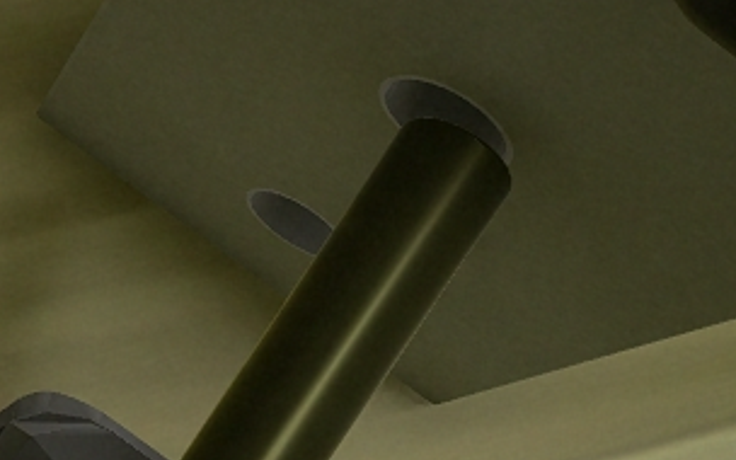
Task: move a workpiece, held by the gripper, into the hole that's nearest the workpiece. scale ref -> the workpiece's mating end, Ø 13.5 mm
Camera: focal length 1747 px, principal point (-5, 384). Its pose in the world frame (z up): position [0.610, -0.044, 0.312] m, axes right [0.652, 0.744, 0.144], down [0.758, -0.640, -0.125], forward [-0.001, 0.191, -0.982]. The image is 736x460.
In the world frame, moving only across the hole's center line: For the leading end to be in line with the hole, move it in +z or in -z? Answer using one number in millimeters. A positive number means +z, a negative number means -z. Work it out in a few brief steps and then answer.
Move right ≈ -3.1 mm, along [0.95, 0.24, 0.19]
Move away from the camera ≈ 8.7 mm, along [0.18, 0.04, -0.98]
z: -3.1 × 0.19 + 8.7 × -0.98 = -9.1 mm
Answer: -9.1
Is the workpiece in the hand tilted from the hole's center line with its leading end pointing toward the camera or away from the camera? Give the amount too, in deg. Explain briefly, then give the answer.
If it were straight, the workpiece would be seen about 65° from end-on
It's seen about 63° from end-on
Its back end leans 65 - 63 = 2° toward the camera, so its leading end points away from the camera
Answer: away, 2 degrees
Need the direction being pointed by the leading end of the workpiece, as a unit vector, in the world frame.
[-0.24, 0.97, -0.03]
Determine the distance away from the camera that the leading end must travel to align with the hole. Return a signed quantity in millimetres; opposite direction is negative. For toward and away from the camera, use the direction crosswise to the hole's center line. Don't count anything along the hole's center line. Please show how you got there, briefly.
Leading end at (458, 154), hole at (444, 124)
Gap along the axis ≈ 6.3 mm
Pushed straight in, it lands at (488, 109)
Its miss has a component of 35.5 px toward the camera
Scale that way ≈ 4.1 px/mm
Offset = 35.5 / 4.1 = 8.7 mm
Answer: 8.7
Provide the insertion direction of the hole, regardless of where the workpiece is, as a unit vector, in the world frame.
[-0.24, 0.97, 0.00]
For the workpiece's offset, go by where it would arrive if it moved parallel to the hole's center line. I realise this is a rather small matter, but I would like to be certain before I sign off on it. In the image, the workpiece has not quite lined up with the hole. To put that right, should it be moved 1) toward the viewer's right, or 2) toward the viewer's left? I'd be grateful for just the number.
2
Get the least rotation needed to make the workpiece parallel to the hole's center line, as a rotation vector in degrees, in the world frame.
[1, 0, 0]
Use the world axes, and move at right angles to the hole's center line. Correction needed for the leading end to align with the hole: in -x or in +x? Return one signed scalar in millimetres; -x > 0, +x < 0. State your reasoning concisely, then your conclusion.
Move right ≈ -3.1 mm, along [0.95, 0.24, 0.19]
Move away from the camera ≈ 8.7 mm, along [0.18, 0.04, -0.98]
x: -3.1 × 0.95 + 8.7 × 0.18 = -1.4 mm
Answer: 1.4
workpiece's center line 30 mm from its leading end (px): (315, 376)
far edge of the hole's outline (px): (428, 149)
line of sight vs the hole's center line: 64 degrees
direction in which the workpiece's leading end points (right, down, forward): [0.56, -0.80, 0.21]
